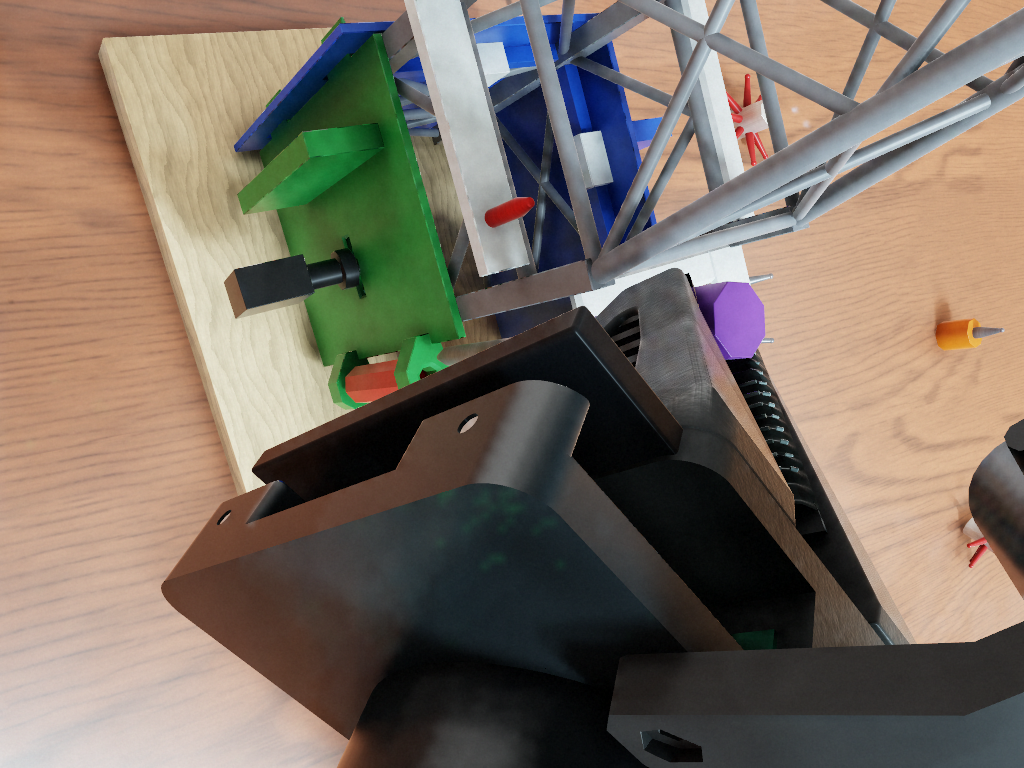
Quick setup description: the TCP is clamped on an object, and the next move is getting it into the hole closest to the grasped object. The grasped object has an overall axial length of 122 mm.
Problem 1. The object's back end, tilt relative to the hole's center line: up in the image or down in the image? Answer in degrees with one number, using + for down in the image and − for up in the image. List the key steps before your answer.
Leading end at [439, 357]
50 mm back along its center line: [529, 346]
If it were straight, that would be at [527, 342]
The difference has a component of 3.9 px down in the image
At about 3.71 px/mm, that's 3.9 / 3.71 = 1.1 mm
Its back end leans asin(1.1 / 50) = 1° that way, so its leading end points up in the image
Answer: 1
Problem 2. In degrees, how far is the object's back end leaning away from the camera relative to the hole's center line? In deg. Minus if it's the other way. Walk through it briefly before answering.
Leading end at [439, 357]
50 mm back along its center line: [529, 346]
If it were straight, that would be at [527, 342]
The difference has a component of 1.6 px farther from the camera
At about 3.04 px/mm, that's 1.6 / 3.04 = 0.5 mm
Its back end leans asin(0.5 / 50) = 1° that way, so its leading end points closer to the camera
Answer: 1
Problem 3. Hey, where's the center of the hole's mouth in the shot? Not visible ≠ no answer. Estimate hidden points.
[430, 376]
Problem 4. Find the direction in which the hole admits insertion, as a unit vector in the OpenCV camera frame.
[-0.55, 0.05, 0.83]
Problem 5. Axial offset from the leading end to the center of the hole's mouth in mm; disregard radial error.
7.8 mm
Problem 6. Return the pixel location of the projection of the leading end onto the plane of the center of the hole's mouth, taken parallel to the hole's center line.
[428, 359]
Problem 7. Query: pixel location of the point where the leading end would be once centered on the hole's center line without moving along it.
[442, 375]
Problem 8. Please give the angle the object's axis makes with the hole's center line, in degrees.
1°
